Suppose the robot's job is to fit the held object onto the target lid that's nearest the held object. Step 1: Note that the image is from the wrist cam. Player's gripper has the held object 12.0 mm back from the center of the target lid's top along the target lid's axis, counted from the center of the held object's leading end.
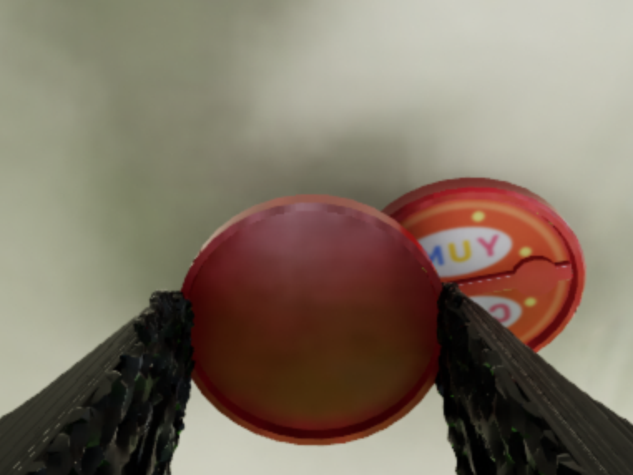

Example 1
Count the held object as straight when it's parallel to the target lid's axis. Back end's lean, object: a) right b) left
a

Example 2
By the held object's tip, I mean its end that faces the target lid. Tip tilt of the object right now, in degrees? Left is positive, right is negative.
+2°

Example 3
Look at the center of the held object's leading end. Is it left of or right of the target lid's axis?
left

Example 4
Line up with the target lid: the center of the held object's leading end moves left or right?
right

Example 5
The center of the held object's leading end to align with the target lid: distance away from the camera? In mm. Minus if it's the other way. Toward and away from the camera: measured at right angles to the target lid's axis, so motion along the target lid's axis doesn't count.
+9.0

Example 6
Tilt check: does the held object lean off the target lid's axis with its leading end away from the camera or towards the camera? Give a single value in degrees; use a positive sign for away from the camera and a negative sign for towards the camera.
+9

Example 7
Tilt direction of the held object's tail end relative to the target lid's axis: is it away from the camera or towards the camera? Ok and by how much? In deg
towards, 9°

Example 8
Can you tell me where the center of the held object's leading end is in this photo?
(313, 315)

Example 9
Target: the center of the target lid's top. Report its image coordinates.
(467, 290)

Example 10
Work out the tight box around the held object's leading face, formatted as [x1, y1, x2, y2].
[183, 192, 444, 426]

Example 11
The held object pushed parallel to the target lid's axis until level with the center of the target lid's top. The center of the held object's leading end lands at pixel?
(315, 272)
